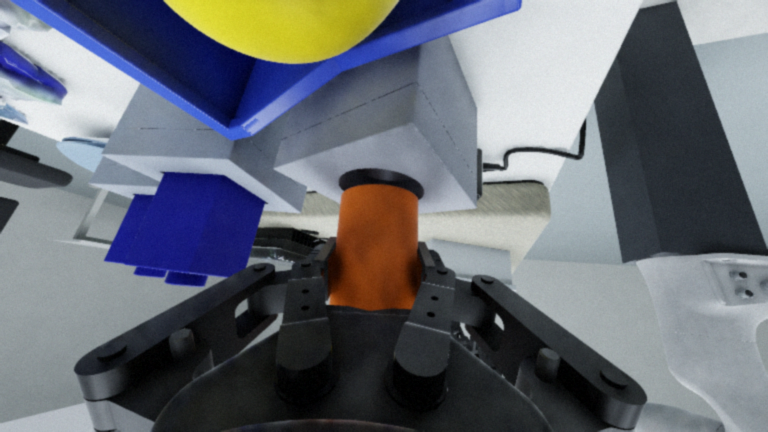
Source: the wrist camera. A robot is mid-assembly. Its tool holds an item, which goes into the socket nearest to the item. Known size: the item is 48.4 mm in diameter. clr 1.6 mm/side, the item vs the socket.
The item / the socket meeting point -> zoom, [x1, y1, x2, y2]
[250, 80, 490, 320]
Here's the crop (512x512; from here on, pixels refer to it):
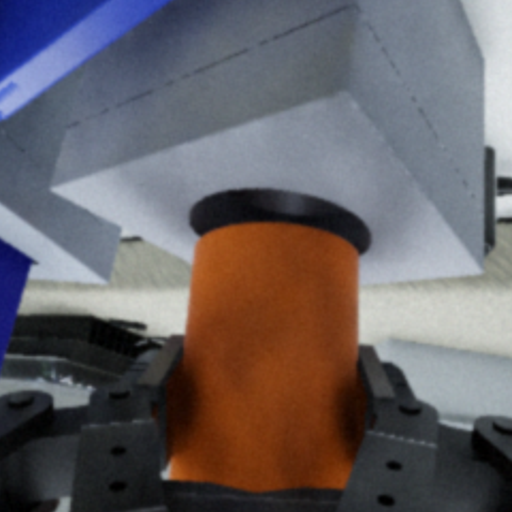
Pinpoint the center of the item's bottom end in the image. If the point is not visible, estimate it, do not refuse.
(276, 255)
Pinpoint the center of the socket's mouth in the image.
(279, 234)
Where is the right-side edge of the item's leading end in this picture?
(357, 261)
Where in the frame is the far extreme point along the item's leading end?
(273, 280)
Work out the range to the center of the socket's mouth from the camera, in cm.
15.2 cm
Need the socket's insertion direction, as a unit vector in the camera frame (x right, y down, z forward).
[0.12, -0.94, 0.31]
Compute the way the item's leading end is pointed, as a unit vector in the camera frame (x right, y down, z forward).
[0.05, -0.95, 0.30]
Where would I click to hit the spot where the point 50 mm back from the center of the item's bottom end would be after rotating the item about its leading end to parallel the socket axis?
(252, 429)
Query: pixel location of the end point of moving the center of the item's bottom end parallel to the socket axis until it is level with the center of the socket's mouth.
(278, 241)
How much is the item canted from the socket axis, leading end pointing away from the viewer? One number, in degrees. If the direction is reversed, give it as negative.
-1
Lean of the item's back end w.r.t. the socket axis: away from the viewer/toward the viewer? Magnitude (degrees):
away, 1°
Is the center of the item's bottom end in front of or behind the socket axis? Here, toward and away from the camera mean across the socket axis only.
behind
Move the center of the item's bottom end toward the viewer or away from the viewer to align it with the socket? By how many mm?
toward, 4.9 mm
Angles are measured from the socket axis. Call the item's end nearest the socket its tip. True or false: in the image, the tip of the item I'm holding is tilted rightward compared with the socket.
False
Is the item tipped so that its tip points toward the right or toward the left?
Its tip points toward the left.
